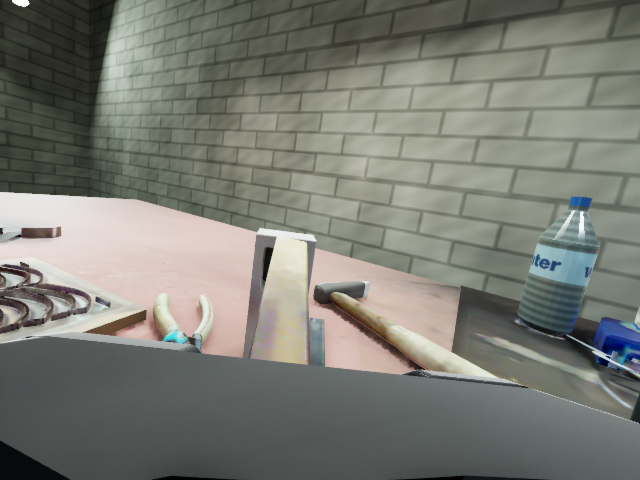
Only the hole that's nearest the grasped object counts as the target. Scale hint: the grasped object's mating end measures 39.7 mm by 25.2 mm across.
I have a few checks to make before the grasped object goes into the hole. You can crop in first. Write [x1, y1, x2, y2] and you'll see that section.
[160, 150, 390, 380]
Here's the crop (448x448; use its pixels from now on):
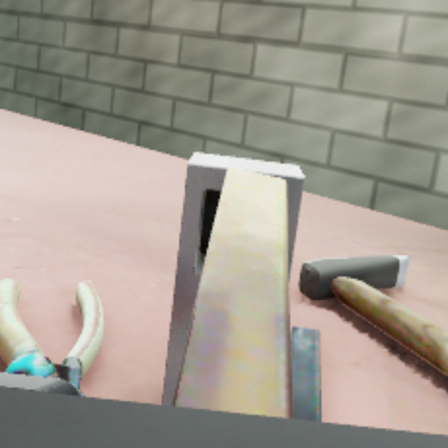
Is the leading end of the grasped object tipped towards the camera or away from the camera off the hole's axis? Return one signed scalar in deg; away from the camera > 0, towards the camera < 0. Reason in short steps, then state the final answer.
Leading end at (247, 213)
50 mm back along its center line: (239, 282)
If it were straight, that would be at (247, 252)
The difference has a component of 31.4 px away from the camera
At about 2.84 px/mm, that's 31.4 / 2.84 = 11.1 mm
Its rear end leans asin(11.1 / 50) = 13° that way, so its leading end points towards the camera
Answer: -13
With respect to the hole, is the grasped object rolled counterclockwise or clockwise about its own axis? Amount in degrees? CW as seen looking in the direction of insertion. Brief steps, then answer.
Across its leading end, its midline runs from (218, 206) to (275, 219)
Matched to the hole, that would run from (218, 209) to (276, 216)
So it's rolled about 6° clockwise
Answer: Clockwise, 6°
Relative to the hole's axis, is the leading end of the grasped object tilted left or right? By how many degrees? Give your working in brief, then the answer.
Leading end at (247, 213)
50 mm back along its center line: (239, 282)
If it were straight, that would be at (247, 252)
The difference has a component of 6.0 px left
At about 3.01 px/mm, that's 6.0 / 3.01 = 2.0 mm
Its rear end leans asin(2.0 / 50) = 2° that way, so its leading end points right
Answer: Right, 2°
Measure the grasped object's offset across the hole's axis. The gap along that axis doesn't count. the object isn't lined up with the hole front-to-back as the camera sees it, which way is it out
forward, toward the camera
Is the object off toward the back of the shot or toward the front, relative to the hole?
Toward the front
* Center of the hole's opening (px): (227, 235)
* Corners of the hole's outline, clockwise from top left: (202, 188), (262, 195), (250, 279), (193, 274)
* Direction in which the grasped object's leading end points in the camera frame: [-0.06, -0.40, 0.92]
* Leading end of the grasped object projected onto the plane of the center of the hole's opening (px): (247, 202)
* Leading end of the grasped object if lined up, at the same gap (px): (225, 248)
